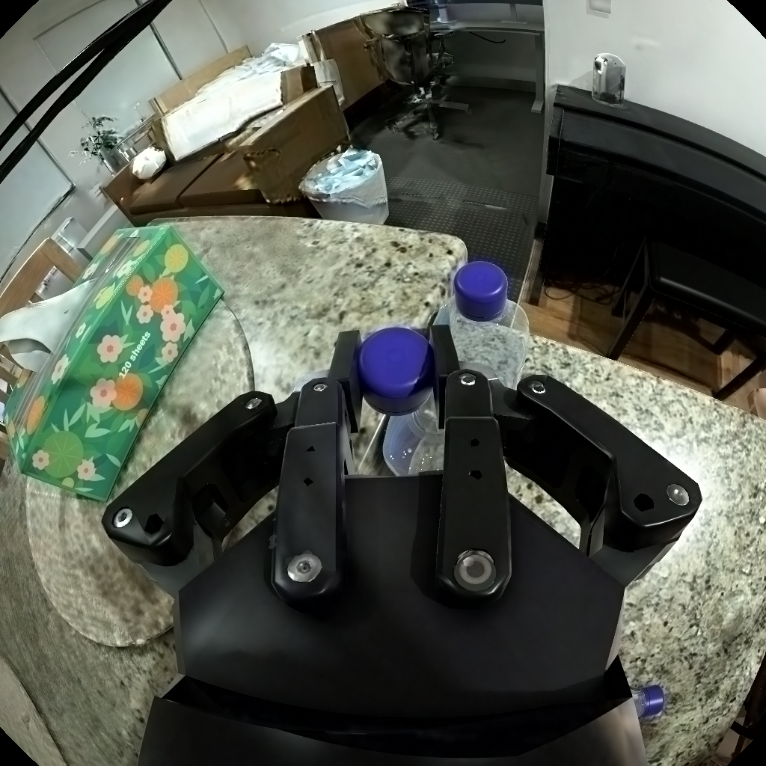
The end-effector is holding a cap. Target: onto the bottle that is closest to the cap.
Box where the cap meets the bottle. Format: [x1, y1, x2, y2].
[300, 290, 480, 470]
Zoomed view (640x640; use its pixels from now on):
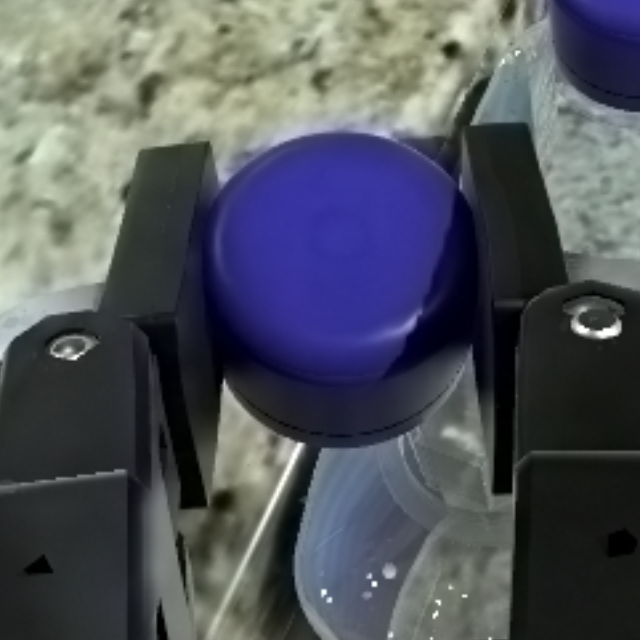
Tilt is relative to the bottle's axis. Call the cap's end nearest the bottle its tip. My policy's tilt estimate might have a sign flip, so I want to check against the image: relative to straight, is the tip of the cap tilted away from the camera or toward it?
The tip is tilted away from the camera.
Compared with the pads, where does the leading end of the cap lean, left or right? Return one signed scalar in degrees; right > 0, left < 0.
-2
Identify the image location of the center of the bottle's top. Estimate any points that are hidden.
(483, 377)
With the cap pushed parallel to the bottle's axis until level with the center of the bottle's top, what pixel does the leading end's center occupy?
(367, 391)
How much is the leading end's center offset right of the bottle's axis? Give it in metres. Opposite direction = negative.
-0.0144
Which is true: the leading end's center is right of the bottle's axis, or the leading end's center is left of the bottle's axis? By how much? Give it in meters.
Left, 0.0144 m
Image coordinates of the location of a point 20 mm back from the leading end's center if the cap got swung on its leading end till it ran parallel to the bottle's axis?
(305, 240)
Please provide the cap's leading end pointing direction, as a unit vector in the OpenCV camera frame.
[0.04, 0.45, 0.89]
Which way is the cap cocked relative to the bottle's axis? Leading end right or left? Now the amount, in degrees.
Left, 10°
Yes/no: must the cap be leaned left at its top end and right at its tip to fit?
yes
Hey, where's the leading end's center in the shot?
(341, 329)
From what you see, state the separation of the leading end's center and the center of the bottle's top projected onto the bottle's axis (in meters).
0.0177 m
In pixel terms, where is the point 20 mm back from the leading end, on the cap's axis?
(339, 238)
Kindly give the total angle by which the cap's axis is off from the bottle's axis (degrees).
10°
